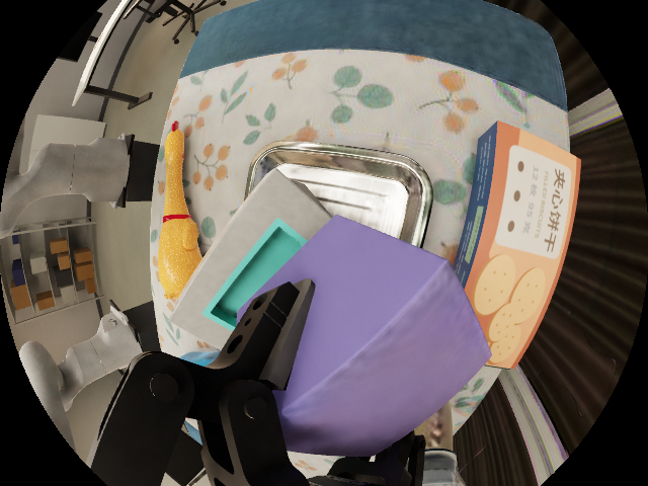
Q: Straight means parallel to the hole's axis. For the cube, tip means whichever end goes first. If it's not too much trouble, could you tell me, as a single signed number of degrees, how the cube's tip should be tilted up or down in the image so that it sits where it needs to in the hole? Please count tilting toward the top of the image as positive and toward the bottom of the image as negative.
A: -3°
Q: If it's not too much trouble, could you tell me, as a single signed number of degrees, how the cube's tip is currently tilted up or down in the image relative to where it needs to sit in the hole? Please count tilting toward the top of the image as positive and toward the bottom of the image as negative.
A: +3°
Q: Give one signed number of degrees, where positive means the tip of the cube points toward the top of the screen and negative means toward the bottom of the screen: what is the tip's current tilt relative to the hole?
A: 3
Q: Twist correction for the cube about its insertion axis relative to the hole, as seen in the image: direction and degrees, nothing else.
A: counterclockwise 4°
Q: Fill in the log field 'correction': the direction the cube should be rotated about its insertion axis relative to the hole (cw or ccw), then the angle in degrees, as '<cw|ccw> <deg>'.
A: ccw 4
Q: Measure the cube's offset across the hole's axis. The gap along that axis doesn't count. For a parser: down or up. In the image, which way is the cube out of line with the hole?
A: up
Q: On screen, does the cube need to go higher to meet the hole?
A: No
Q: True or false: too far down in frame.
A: False
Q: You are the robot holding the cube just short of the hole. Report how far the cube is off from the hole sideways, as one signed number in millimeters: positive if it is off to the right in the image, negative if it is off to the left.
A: +18 mm
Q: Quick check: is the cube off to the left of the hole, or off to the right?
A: It's off to the right.
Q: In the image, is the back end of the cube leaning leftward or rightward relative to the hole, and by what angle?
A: Leftward, 5°
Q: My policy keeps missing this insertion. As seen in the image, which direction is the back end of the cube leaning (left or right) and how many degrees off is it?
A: Left, 5 degrees
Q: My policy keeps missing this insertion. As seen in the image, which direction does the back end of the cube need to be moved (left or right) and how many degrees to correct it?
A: Right, 5 degrees
